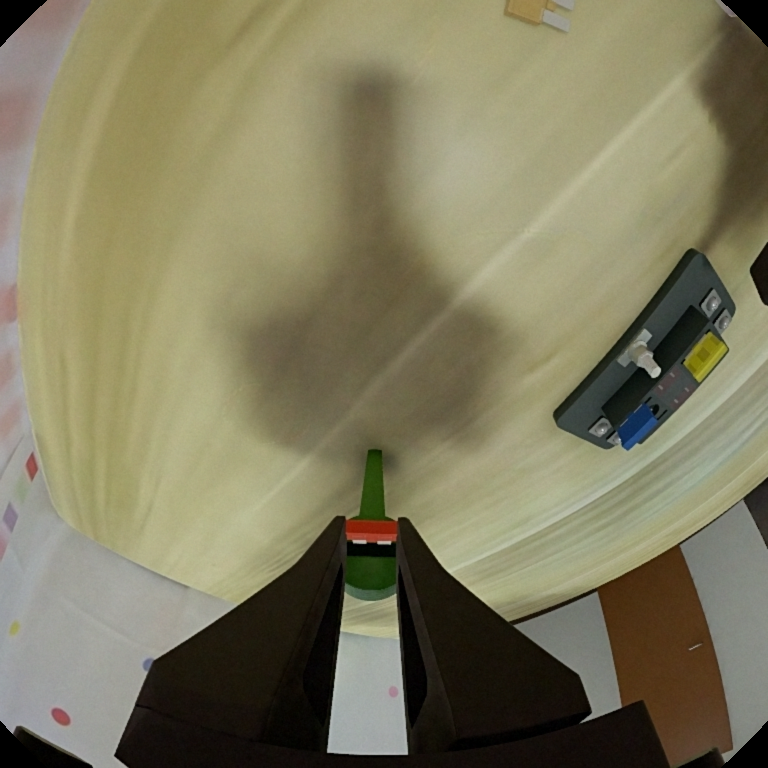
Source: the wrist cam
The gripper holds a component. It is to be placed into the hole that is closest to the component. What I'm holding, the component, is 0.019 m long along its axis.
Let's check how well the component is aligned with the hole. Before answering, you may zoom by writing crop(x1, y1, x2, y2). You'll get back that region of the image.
crop(310, 490, 410, 590)
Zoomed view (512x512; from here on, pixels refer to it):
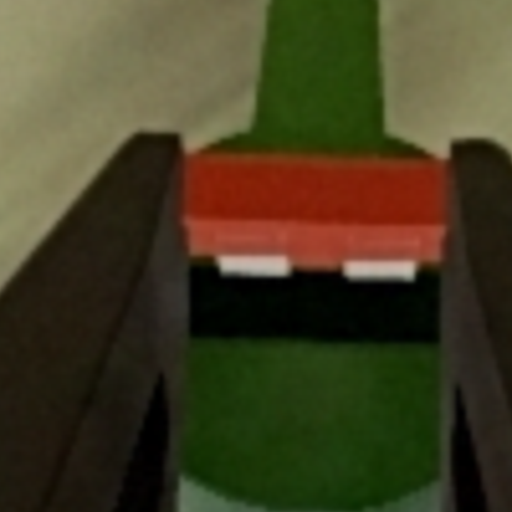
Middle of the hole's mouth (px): (312, 305)
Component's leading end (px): (317, 272)
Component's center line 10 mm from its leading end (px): (316, 232)
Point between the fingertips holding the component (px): (315, 209)
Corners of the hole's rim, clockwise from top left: (179, 265), (447, 273), (448, 343), (173, 334)
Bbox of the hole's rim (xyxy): [173, 265, 448, 343]
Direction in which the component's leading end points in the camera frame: [-0.02, 0.66, 0.75]
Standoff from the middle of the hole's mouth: 6.3 mm
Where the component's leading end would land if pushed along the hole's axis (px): (317, 308)
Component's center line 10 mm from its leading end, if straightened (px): (316, 208)

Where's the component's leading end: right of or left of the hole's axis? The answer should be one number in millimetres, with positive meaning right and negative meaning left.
0.4

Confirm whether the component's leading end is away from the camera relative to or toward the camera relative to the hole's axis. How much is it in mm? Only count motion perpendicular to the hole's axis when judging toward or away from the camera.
0.2 mm toward

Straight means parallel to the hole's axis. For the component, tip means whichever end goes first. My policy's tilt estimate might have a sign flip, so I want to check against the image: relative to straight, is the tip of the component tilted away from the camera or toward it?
The tip is tilted away from the camera.

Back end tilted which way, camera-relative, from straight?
Toward the camera.
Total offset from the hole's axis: 0.5 mm
